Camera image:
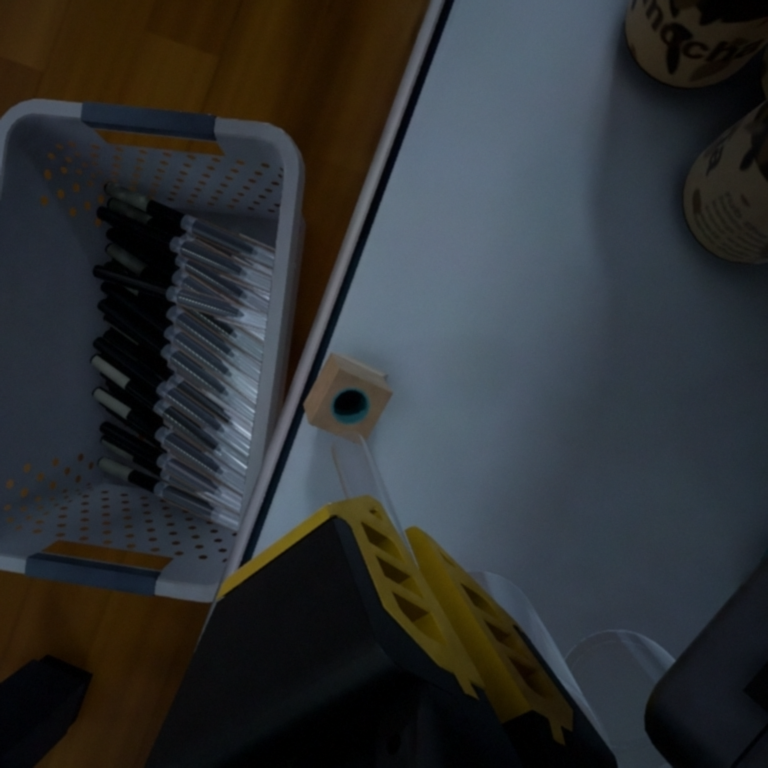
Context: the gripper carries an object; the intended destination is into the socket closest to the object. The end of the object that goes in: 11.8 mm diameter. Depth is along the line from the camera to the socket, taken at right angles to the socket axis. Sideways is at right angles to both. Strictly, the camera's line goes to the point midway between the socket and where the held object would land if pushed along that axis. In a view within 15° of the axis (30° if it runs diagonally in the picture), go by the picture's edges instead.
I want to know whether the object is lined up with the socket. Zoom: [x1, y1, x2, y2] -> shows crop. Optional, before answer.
[260, 370, 430, 540]
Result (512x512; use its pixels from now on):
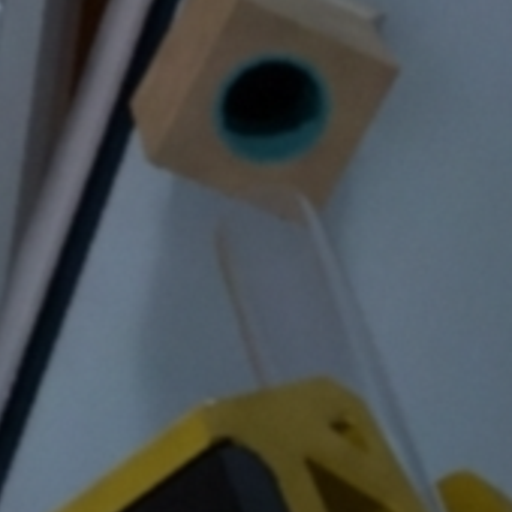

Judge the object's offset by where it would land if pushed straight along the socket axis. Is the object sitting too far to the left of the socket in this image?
Yes

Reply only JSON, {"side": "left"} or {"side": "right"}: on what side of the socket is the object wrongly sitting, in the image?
{"side": "left"}

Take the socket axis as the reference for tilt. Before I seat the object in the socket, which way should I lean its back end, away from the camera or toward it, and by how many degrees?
Toward the camera, by 4 degrees.

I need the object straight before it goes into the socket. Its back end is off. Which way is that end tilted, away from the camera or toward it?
Away from the camera.
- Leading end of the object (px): [264, 226]
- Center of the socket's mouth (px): [272, 109]
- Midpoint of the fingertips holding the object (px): [368, 452]
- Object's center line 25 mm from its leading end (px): [312, 354]
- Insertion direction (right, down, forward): [-0.22, -0.33, 0.92]
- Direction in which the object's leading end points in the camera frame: [-0.23, -0.40, 0.89]
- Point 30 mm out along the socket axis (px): [320, 212]
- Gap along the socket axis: 27 mm
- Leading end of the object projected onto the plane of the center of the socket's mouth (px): [228, 133]
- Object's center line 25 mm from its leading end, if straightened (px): [308, 338]
